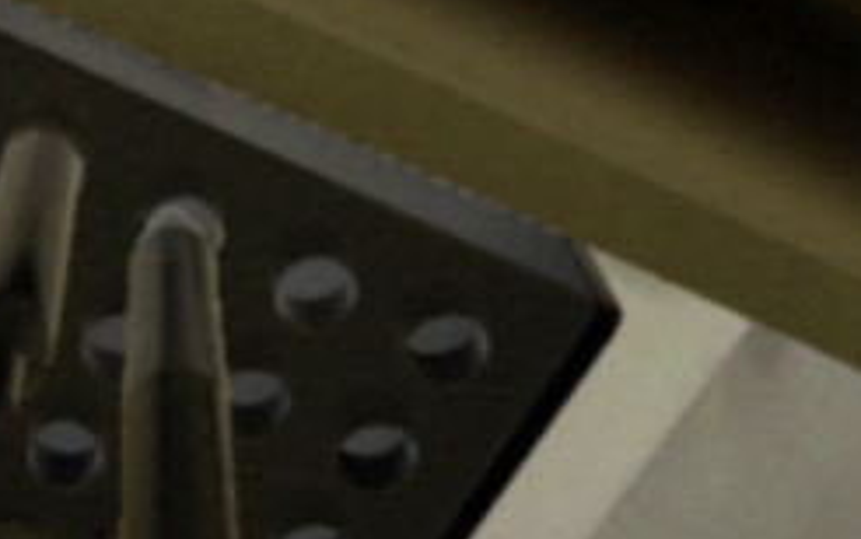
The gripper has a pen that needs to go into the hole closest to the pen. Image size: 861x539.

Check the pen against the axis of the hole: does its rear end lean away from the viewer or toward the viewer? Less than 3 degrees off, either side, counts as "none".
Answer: none
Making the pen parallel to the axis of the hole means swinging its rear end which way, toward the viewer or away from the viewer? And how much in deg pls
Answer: Away, 1 degree
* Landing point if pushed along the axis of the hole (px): (169, 194)
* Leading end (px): (171, 217)
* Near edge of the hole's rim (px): (179, 197)
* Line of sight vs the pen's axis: 21 degrees
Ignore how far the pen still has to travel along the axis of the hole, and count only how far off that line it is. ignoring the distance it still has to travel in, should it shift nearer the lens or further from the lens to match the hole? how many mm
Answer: further from the lens, 6.1 mm
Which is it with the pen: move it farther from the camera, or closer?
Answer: Move it farther from the camera, 6.1 mm.
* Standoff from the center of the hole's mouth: 8.3 mm
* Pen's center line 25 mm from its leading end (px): (173, 295)
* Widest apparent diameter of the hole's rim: 82 px
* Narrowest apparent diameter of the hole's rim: 74 px
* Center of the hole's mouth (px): (182, 235)
